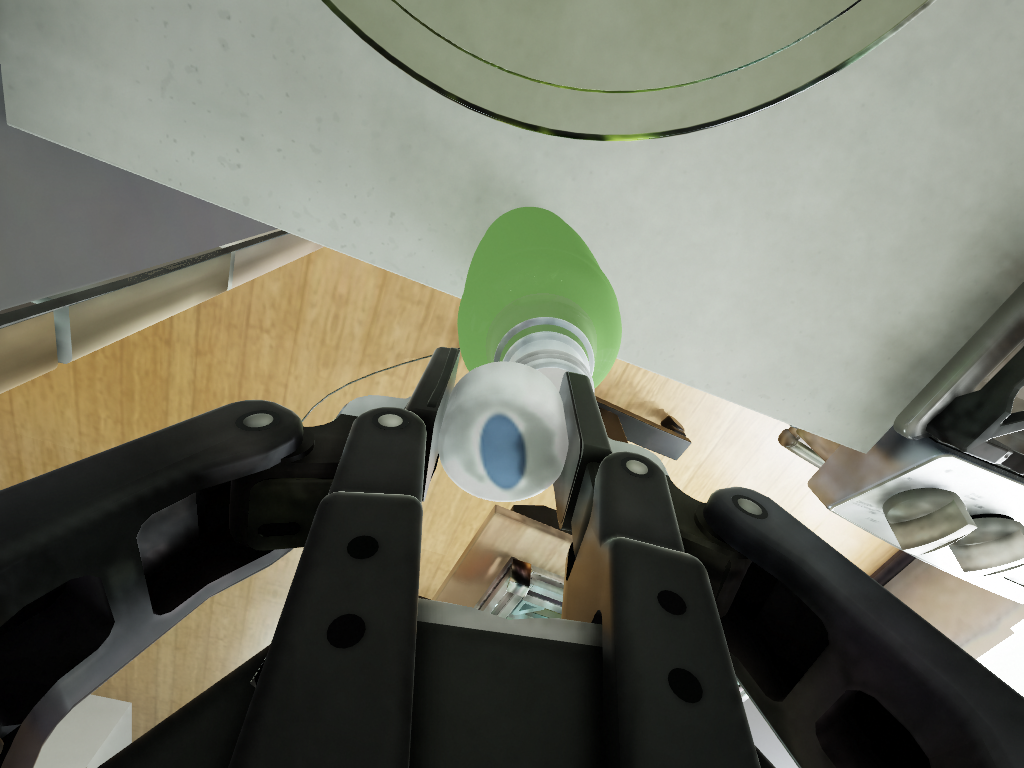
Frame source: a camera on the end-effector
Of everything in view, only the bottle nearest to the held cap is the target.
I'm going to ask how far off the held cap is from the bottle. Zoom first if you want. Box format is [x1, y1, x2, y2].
[380, 260, 670, 550]
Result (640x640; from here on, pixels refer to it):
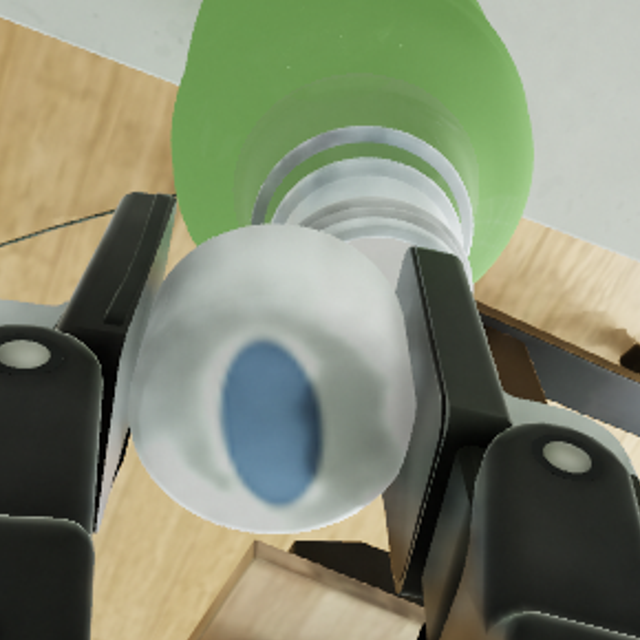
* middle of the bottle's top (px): (373, 314)
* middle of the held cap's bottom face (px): (276, 341)
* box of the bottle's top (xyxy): [274, 224, 472, 396]
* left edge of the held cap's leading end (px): (148, 346)
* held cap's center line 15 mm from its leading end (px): (272, 415)
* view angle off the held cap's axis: 30 degrees
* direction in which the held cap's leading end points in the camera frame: [0.02, -0.44, 0.90]
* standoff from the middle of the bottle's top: 13.2 mm
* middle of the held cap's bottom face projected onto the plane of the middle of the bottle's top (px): (279, 288)
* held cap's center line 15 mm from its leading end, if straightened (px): (272, 417)

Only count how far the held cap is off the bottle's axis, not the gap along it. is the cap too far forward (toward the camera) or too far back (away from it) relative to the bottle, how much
too far forward, 4.5 mm

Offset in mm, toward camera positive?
4.5 mm

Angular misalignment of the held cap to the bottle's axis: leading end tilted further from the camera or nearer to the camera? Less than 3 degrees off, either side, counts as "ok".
ok
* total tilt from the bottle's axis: 1 degree
